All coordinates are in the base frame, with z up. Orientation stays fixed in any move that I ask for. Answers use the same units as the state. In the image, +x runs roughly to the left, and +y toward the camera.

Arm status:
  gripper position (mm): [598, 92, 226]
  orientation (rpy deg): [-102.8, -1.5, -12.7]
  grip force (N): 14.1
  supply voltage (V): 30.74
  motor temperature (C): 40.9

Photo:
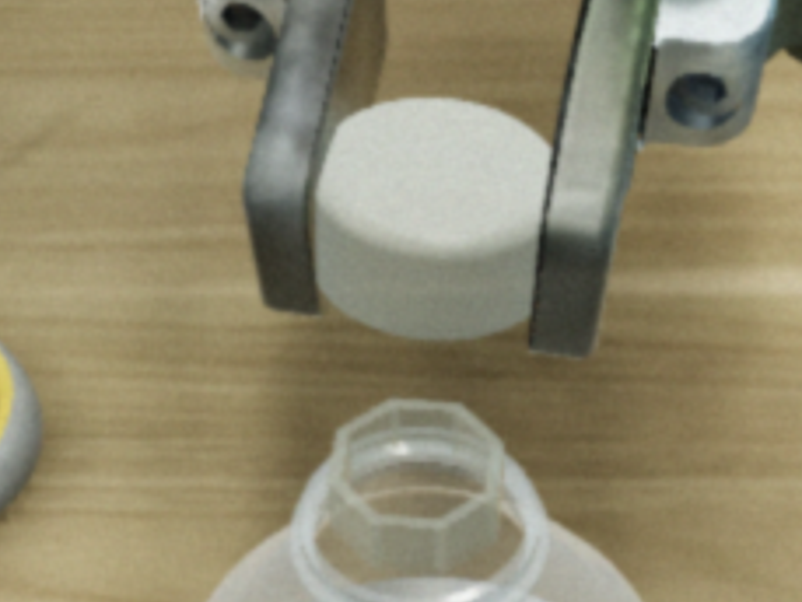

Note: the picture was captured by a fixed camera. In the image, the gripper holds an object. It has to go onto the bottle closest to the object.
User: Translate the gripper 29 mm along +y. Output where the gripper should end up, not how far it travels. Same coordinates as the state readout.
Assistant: [598, 121, 226]
